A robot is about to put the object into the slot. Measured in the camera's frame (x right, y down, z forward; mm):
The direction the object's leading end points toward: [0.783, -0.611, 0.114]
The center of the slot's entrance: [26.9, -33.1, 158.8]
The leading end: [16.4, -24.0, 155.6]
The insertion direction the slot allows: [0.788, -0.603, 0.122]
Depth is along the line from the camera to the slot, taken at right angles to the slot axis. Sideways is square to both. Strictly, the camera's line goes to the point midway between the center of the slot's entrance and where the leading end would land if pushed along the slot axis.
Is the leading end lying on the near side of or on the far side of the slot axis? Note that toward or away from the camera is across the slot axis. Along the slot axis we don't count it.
Near side
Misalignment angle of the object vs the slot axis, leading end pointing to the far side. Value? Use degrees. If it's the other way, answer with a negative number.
0
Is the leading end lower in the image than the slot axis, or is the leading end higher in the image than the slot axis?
Lower
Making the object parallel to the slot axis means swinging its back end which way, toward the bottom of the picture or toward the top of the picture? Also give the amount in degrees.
Up, 1°
